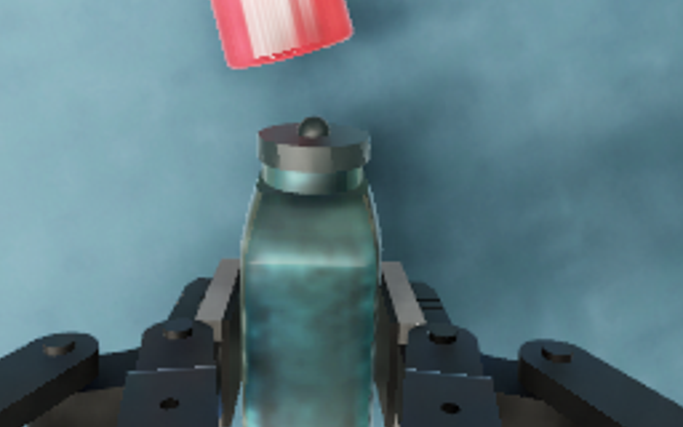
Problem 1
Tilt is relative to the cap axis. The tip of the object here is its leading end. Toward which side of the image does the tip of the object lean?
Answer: Right
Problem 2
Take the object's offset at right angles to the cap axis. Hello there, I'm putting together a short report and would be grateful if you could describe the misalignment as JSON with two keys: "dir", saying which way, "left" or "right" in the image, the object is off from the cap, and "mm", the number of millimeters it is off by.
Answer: {"dir": "right", "mm": 1}
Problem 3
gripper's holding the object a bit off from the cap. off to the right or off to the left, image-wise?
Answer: to the right
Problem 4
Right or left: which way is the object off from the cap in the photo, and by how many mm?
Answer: Right, 1 mm
